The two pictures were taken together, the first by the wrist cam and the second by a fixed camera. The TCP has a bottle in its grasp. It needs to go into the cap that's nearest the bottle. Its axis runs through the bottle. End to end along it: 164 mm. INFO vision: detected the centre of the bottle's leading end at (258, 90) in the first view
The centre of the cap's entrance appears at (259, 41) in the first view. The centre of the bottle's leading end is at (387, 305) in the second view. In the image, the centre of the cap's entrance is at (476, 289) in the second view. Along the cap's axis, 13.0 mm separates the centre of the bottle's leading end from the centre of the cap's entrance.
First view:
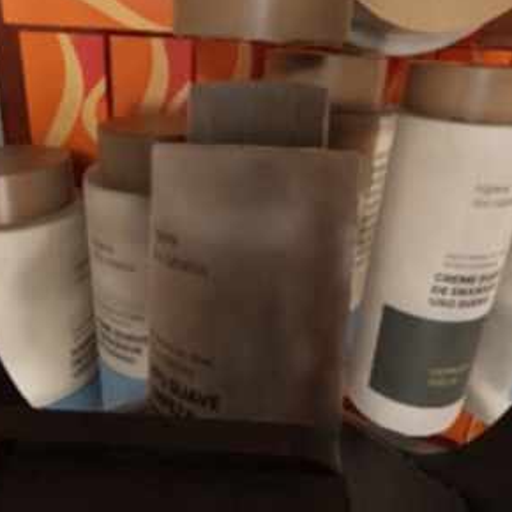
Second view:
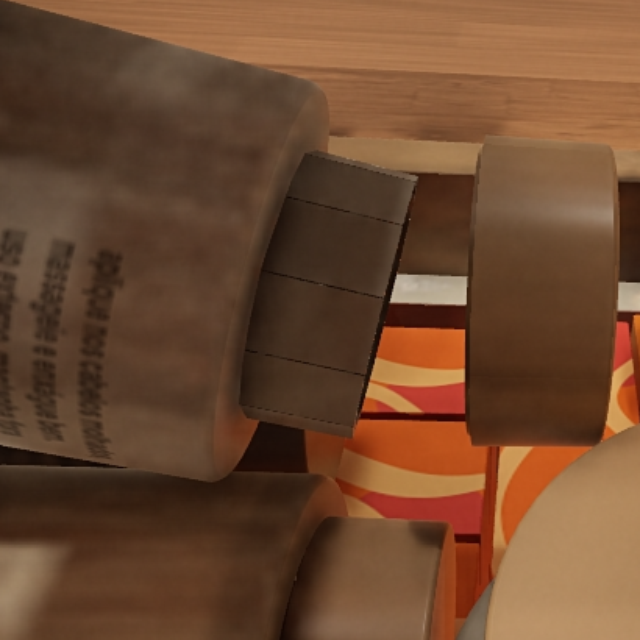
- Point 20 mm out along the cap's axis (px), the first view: (254, 117)
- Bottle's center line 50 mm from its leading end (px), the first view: (250, 264)
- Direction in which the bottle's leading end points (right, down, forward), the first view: [0.04, -0.99, -0.12]
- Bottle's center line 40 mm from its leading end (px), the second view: (101, 242)
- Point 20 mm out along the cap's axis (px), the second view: (338, 284)
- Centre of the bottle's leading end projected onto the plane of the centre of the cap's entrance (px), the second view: (475, 308)
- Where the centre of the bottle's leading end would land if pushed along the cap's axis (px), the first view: (261, 41)
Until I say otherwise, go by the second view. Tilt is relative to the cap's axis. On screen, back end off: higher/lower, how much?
Higher, 11°
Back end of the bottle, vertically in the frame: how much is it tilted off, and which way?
11°, up
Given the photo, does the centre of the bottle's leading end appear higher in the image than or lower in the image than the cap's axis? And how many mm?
Lower, 3 mm
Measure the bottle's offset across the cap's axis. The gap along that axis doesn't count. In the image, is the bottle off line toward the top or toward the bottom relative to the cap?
Toward the bottom
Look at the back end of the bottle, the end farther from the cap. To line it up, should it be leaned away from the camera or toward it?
Away
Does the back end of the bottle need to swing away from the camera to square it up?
Yes
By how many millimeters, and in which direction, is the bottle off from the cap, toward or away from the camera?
1 mm away from the camera
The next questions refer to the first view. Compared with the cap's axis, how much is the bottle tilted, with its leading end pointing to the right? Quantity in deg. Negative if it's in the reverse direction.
-1
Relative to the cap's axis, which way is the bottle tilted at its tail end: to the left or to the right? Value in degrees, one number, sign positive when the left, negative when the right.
-1
